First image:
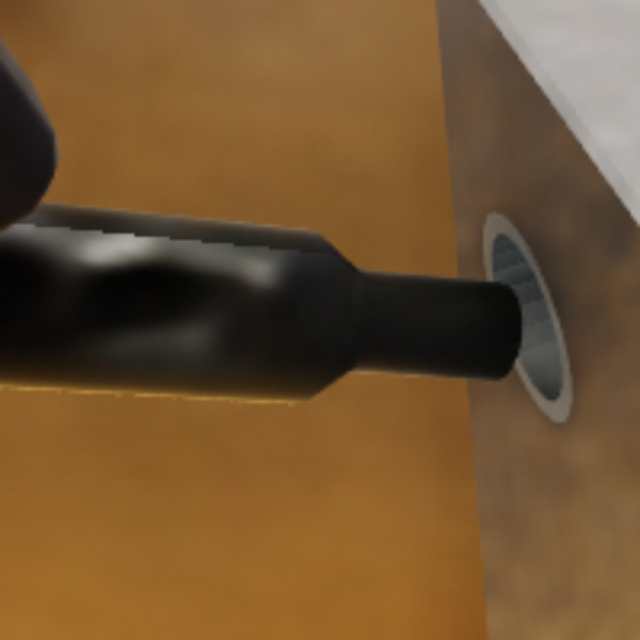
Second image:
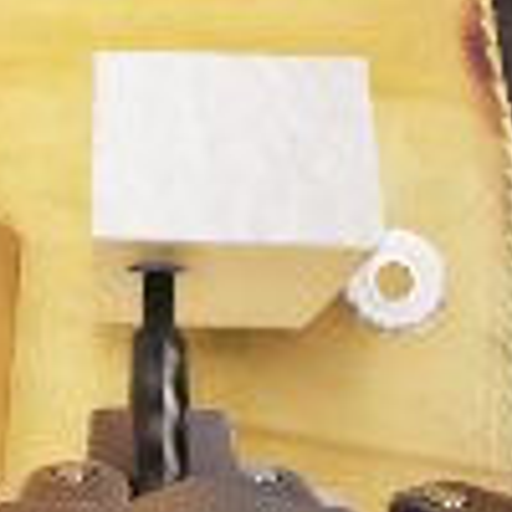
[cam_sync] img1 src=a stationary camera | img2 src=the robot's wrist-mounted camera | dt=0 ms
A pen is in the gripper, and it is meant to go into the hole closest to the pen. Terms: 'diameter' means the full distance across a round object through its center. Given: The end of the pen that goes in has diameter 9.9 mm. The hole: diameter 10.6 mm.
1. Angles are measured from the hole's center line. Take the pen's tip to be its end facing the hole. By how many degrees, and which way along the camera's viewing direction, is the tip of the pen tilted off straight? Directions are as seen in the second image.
27° away from the camera
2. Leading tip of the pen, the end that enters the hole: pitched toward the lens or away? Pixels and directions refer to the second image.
Away
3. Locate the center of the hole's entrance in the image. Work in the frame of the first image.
[526, 318]
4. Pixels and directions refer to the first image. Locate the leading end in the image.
[496, 331]
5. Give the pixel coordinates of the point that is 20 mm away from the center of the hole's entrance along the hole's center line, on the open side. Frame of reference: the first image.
[209, 423]
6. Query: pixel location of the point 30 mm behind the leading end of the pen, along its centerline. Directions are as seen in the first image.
[11, 293]
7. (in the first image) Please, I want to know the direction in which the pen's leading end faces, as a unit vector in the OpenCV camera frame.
[0.82, 0.06, 0.58]
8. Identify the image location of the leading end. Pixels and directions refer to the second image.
[158, 280]
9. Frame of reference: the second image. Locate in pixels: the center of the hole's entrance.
[158, 269]
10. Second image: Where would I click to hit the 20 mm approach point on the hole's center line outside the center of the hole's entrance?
[159, 389]
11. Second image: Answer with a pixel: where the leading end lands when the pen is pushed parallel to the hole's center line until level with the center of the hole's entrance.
[158, 269]
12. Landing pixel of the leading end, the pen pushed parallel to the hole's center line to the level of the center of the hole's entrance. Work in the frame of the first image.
[526, 321]
